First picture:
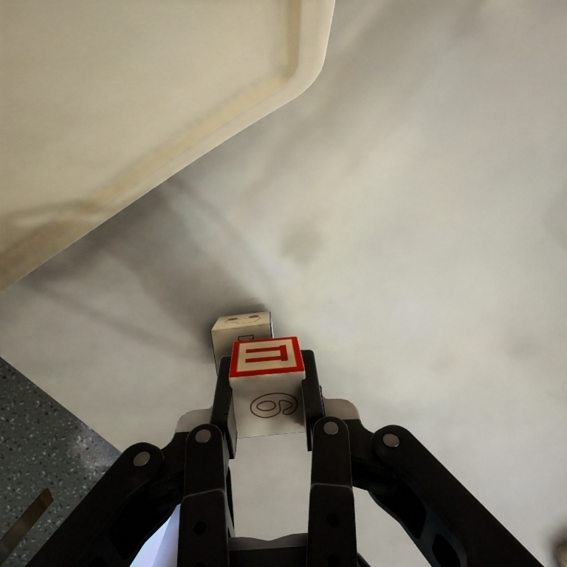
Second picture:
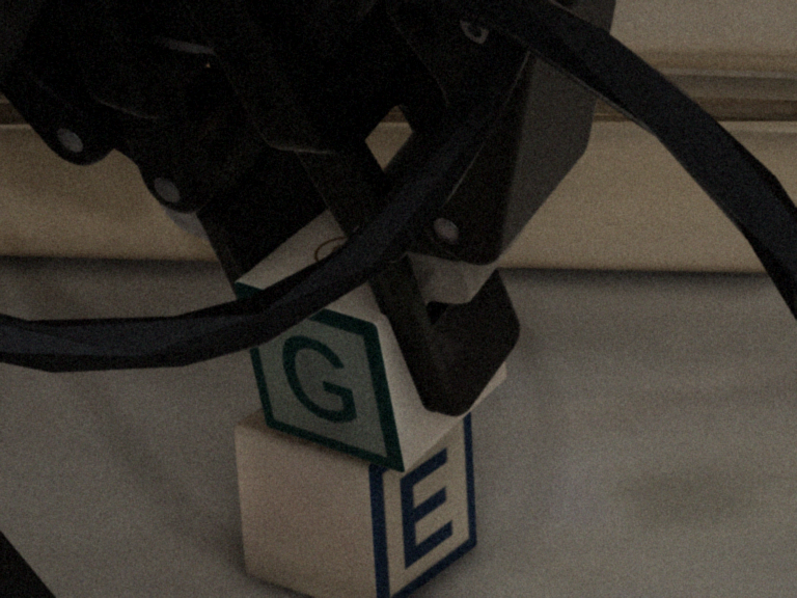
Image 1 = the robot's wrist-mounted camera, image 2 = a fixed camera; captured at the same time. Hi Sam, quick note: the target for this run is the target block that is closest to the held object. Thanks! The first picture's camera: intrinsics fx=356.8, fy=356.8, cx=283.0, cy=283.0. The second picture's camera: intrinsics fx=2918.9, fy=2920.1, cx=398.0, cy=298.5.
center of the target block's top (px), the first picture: (244, 356)
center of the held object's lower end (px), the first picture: (267, 366)
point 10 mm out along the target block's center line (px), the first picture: (242, 363)
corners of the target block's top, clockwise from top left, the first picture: (209, 330), (271, 322), (278, 381), (218, 388)
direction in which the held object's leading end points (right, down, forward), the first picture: [-0.07, -0.31, 0.95]
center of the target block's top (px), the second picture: (352, 409)
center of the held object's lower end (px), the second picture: (387, 403)
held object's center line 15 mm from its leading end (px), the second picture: (373, 330)
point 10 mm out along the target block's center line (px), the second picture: (348, 357)
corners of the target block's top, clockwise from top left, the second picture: (229, 424), (334, 357), (473, 395), (370, 465)
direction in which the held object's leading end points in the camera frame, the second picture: [0.16, 0.82, 0.55]
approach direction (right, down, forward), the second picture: [0.05, 0.91, 0.41]
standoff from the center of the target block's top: 6.0 mm
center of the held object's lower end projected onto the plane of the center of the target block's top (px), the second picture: (389, 434)
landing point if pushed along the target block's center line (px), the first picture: (267, 361)

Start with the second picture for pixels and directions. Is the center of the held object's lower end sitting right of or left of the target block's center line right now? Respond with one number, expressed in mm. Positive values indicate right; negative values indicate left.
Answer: +6.1

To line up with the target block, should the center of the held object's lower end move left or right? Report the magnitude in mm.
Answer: 6.1 mm left

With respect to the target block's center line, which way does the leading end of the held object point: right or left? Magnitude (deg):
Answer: 6° right

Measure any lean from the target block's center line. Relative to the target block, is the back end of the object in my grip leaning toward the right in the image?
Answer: No

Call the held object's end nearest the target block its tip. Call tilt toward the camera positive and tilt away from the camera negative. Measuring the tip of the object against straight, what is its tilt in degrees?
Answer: -9°

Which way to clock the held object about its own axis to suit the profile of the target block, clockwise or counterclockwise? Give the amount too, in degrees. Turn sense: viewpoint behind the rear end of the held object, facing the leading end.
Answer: 3° counterclockwise

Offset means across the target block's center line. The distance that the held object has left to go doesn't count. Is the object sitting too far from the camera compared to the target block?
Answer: No

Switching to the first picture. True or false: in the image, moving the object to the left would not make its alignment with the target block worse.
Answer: True

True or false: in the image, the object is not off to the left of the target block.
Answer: True
